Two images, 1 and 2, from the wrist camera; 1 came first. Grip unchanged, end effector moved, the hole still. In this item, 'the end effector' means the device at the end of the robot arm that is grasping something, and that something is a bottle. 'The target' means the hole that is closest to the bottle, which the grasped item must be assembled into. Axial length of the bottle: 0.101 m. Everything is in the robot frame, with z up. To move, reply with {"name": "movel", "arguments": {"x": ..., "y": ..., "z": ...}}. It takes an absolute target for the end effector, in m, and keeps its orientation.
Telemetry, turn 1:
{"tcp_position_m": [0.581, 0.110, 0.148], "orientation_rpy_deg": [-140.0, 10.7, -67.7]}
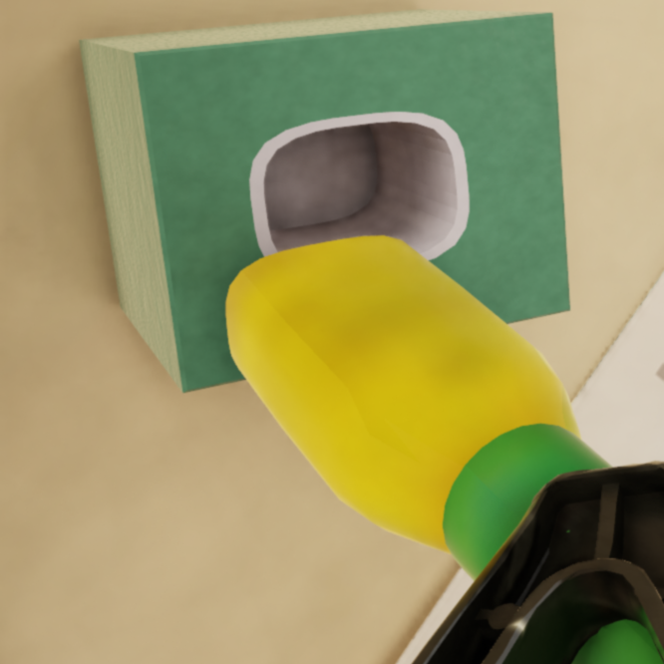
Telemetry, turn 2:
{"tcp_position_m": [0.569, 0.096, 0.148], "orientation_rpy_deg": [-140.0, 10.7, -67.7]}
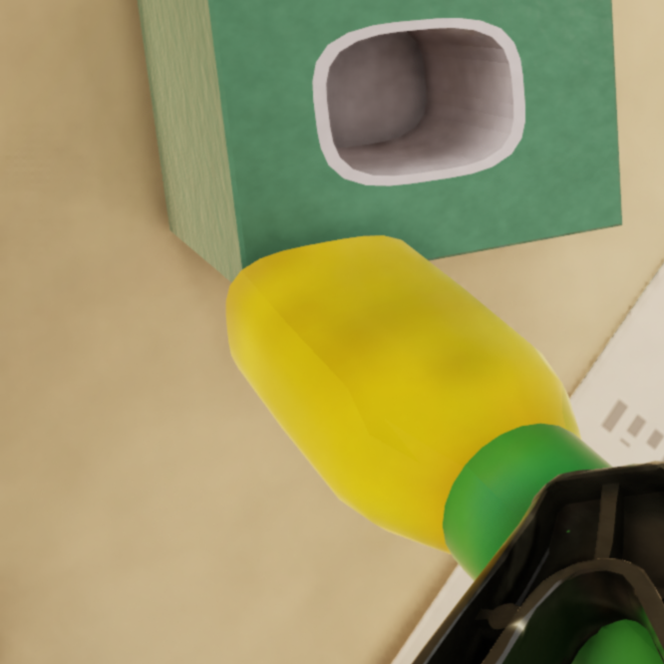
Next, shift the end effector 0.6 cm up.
{"name": "movel", "arguments": {"x": 0.569, "y": 0.096, "z": 0.154}}

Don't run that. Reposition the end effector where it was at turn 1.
{"name": "movel", "arguments": {"x": 0.581, "y": 0.110, "z": 0.148}}
